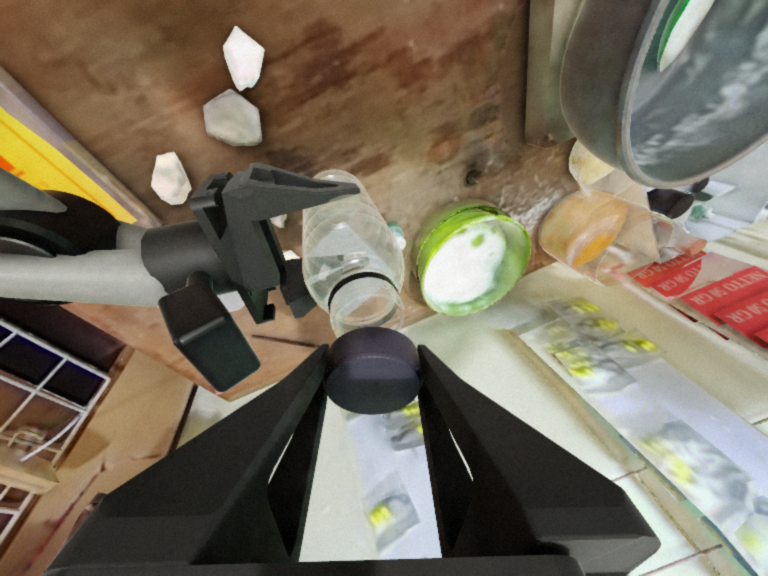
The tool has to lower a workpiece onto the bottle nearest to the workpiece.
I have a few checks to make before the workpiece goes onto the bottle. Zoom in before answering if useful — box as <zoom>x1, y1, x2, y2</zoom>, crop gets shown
<zoom>320, 250, 470, 400</zoom>
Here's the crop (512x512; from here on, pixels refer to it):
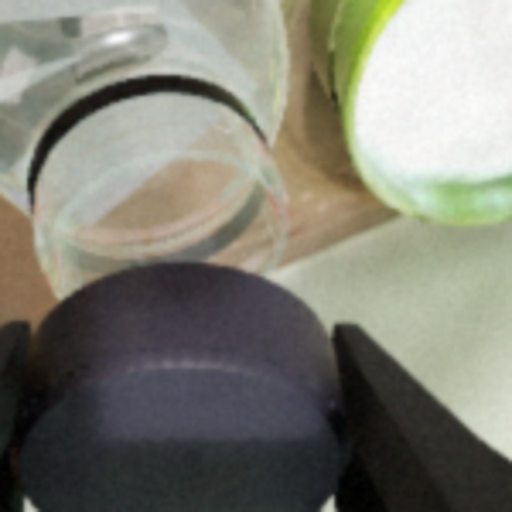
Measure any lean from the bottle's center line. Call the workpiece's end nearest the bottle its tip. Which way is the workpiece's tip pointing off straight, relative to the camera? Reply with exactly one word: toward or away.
away
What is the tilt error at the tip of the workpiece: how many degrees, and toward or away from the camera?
5° away from the camera
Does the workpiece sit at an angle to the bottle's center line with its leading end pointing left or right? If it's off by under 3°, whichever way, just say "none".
Right
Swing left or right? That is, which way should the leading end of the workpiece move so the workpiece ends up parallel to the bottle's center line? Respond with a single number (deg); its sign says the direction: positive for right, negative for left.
-11
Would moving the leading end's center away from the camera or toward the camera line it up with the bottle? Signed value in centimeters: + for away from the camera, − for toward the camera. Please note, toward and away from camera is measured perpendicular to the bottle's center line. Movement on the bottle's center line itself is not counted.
0.09
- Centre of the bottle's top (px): [170, 248]
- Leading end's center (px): [181, 375]
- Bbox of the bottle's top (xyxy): [44, 149, 290, 333]
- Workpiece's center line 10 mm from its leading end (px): [181, 444]
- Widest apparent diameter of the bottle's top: 250 px
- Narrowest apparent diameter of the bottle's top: 174 px
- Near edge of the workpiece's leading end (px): [153, 262]
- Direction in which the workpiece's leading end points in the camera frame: [-0.03, -0.57, 0.82]
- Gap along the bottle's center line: 2.26 cm
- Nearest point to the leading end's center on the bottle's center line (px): [204, 373]
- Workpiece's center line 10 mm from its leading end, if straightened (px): [199, 444]
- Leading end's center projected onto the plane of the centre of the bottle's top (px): [150, 249]
